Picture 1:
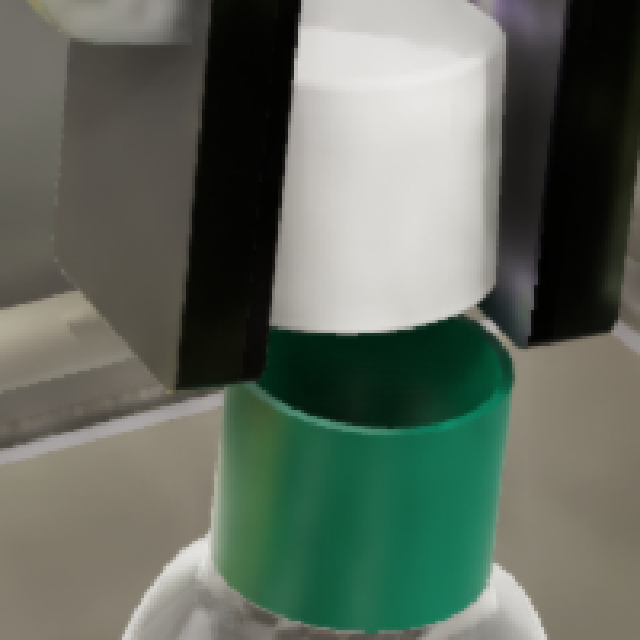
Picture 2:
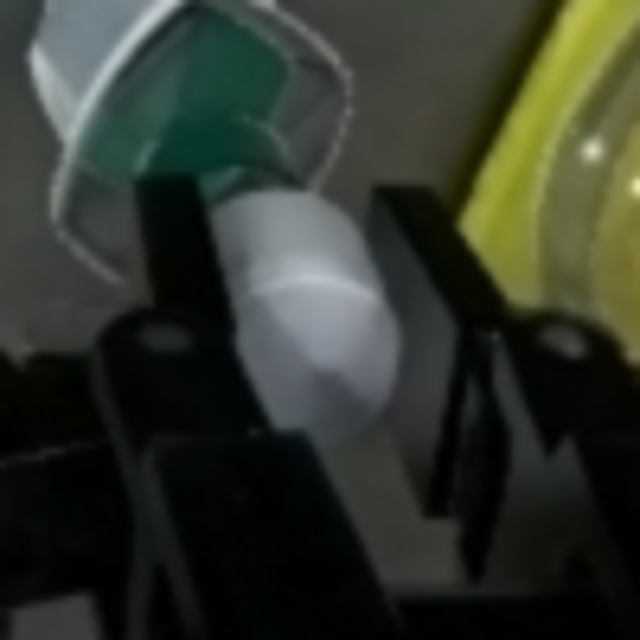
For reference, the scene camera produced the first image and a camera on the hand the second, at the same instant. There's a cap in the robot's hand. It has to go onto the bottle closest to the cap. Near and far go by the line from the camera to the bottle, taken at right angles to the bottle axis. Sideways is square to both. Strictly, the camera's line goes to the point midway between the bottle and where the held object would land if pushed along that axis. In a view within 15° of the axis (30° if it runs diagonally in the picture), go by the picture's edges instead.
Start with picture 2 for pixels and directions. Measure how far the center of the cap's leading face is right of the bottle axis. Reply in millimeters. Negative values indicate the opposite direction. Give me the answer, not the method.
1.8
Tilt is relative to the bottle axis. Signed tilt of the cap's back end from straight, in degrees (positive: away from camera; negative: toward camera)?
+7°
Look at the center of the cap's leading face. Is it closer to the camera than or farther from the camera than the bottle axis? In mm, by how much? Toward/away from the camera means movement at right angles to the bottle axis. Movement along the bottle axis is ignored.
Farther, 2.7 mm
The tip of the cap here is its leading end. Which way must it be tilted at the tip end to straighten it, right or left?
left
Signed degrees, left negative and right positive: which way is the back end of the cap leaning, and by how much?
-3°
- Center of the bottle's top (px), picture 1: (371, 360)
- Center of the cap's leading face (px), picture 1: (334, 268)
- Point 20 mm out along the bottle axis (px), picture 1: (398, 111)
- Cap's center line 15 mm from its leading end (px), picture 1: (340, 69)
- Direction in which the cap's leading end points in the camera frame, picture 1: [-0.02, 0.91, 0.42]
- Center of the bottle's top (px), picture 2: (237, 240)
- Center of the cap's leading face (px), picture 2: (270, 277)
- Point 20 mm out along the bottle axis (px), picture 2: (267, 313)
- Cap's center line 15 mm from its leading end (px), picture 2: (294, 351)
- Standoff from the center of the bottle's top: 7.0 mm
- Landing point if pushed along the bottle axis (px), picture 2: (259, 253)
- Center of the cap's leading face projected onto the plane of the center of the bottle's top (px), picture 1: (325, 355)
